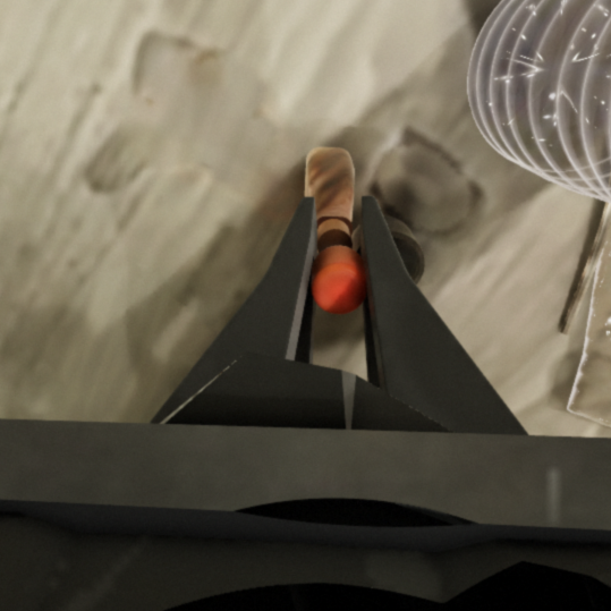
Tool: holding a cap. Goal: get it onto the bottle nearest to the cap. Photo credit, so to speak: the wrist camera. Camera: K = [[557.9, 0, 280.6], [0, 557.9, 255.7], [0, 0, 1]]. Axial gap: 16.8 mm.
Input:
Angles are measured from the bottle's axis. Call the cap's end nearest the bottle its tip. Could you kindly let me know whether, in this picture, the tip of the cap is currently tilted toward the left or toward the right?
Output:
The tip is tilted toward the right.
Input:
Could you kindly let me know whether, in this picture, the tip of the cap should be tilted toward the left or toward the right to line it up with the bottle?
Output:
The tip should be tilted toward the left.
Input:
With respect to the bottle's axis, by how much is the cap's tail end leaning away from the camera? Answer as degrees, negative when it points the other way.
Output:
-2
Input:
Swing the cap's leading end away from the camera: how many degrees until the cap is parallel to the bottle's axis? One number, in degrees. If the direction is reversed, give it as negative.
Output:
-2
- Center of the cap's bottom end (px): [338, 269]
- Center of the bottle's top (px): [334, 245]
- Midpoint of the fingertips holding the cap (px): [338, 210]
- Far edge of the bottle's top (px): [337, 262]
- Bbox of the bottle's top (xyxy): [317, 228, 352, 262]
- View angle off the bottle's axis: 20°
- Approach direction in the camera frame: [0.03, -0.35, 0.94]
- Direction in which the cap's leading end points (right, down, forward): [0.09, -0.32, 0.94]
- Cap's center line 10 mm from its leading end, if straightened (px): [341, 286]
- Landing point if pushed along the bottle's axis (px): [334, 245]
